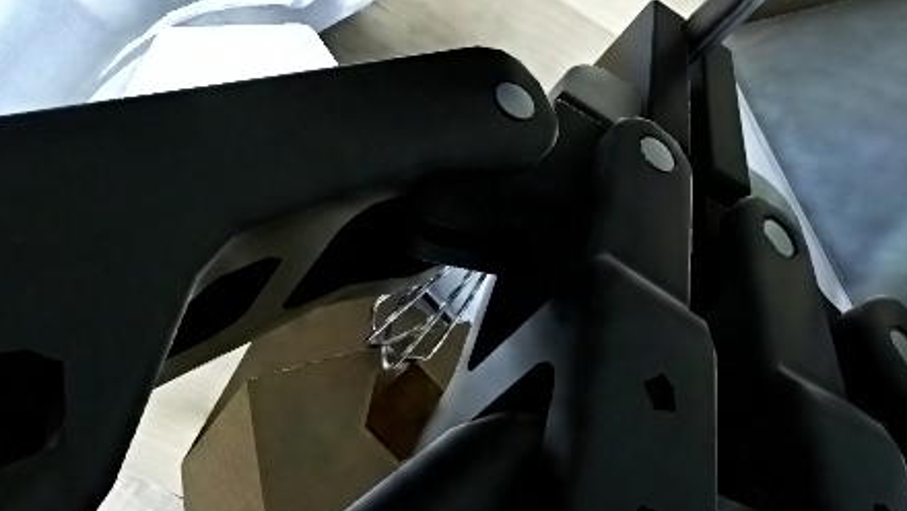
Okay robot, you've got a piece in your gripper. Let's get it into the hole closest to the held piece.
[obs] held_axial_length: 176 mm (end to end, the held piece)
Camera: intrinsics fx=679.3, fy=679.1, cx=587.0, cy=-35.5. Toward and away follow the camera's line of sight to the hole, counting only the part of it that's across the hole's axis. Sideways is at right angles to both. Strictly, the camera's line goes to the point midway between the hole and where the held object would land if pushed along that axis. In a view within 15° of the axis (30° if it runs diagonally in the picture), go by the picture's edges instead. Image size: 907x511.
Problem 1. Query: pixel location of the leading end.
[383, 348]
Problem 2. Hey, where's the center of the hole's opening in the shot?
[408, 409]
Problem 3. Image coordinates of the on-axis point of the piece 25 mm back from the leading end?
[431, 300]
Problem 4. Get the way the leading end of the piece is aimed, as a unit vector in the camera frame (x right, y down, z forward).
[-0.58, 0.69, 0.44]
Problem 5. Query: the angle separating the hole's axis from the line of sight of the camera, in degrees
33
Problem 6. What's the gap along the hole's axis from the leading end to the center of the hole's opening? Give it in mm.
4.7 mm
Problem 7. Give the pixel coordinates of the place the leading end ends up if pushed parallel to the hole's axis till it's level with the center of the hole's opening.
[374, 357]
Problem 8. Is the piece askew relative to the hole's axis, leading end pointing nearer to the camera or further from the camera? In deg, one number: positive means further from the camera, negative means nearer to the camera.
1
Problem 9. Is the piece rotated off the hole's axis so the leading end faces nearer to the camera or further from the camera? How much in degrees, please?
1° further
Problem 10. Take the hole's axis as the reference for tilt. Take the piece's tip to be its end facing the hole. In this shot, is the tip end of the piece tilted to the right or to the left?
It's tilted to the left.
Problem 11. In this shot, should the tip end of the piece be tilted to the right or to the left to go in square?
It should be tilted to the right.
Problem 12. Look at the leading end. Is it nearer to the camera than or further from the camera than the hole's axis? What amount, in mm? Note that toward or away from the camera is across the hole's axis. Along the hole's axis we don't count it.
1.4 mm further
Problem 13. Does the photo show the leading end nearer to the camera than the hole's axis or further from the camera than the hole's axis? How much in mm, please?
1.4 mm further
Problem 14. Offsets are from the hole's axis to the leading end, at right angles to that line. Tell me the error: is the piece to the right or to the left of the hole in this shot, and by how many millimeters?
To the left, 14.5 millimeters
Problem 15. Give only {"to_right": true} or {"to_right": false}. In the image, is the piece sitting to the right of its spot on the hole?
{"to_right": false}
